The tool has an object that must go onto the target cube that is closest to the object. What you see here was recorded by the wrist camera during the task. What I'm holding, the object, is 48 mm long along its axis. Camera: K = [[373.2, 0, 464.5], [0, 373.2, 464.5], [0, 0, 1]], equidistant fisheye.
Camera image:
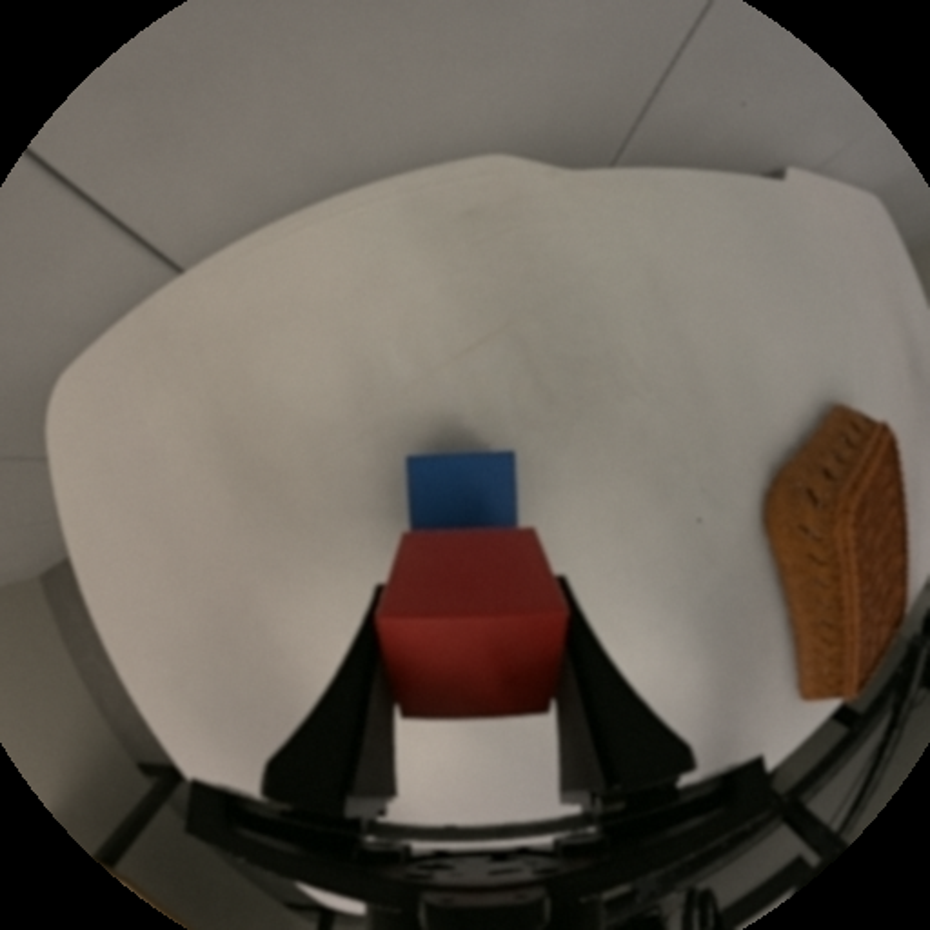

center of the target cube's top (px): [463, 508]
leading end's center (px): [470, 581]
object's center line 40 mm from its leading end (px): [473, 656]
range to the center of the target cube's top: 16.3 cm
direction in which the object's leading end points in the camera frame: [-0.01, -0.29, 0.96]
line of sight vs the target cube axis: 7°
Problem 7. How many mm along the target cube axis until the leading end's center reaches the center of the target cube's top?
Hard to tell from nearly end-on: about 16 to 33 mm. A look from the side would help.
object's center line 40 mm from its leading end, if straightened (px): [480, 624]
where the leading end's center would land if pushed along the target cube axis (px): [466, 564]
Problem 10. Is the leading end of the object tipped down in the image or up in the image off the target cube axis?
up
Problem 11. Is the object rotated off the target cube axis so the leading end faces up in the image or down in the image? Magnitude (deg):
up, 17°
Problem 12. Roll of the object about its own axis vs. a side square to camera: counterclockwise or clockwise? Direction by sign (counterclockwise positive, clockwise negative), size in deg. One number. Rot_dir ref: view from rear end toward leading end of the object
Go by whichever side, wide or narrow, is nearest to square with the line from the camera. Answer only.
0
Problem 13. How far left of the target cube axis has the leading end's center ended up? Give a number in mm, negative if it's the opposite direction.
-1.3
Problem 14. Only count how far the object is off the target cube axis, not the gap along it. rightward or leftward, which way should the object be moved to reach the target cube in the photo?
leftward
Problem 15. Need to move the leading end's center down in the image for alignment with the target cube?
no
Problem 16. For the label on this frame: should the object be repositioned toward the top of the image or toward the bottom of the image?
Top
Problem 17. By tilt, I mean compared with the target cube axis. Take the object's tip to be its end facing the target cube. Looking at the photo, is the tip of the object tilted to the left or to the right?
To the right.
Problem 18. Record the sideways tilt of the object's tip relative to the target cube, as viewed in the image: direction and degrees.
Right, 3°
